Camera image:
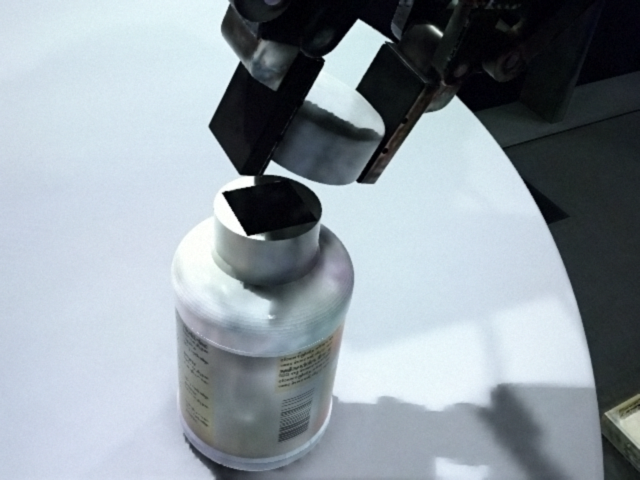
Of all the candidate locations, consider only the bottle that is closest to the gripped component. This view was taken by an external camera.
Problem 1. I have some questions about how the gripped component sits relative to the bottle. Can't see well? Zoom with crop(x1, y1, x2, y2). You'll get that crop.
crop(210, 60, 470, 320)
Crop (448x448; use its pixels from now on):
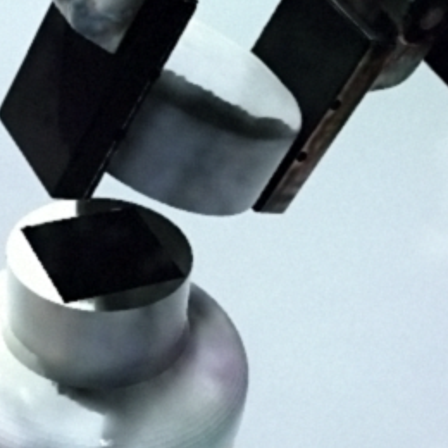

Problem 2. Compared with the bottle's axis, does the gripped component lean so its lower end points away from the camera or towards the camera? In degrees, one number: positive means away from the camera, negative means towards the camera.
-4

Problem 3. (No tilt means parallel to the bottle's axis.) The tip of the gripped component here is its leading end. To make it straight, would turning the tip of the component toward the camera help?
No

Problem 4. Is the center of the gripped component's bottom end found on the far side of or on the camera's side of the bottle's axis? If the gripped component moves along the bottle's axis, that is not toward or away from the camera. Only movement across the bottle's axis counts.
far side

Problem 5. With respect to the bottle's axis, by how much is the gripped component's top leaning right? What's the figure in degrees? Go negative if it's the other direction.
21

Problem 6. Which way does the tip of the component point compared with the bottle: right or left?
Left

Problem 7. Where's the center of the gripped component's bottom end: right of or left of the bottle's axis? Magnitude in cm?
0.78 cm right

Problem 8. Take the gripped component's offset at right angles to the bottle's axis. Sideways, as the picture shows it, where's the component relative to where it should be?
Too far right

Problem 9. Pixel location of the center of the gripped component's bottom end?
[157, 140]

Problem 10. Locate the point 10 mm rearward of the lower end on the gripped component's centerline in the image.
[183, 92]

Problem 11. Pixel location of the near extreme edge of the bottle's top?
[93, 311]

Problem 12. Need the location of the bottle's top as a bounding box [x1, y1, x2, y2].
[7, 197, 193, 310]

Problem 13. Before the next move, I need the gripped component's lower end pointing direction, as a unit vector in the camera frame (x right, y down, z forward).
[-0.46, 0.72, 0.52]

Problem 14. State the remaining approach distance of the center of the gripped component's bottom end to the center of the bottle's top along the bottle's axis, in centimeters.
1.26 cm

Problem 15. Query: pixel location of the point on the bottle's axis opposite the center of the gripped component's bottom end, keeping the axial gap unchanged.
[104, 188]

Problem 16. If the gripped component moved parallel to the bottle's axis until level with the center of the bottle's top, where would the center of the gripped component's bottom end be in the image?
[150, 201]
